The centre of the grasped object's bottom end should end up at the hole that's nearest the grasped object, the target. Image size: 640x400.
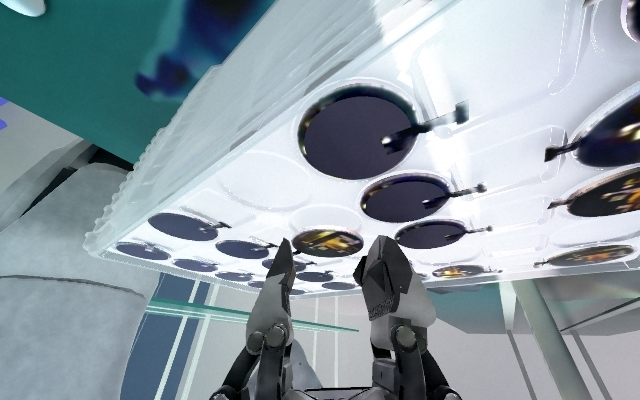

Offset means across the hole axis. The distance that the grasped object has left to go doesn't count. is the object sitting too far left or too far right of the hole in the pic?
too far right
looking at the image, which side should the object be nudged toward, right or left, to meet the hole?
left
